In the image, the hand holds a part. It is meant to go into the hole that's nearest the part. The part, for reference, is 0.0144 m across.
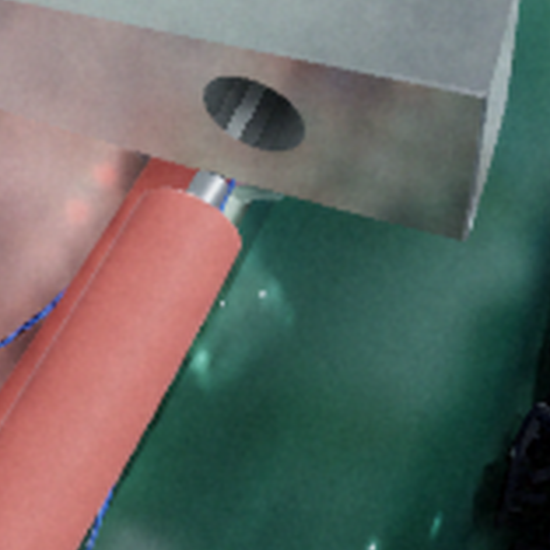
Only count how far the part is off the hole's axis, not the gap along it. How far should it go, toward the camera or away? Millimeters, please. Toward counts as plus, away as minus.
+3.2 mm
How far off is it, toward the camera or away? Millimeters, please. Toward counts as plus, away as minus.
-3.2 mm
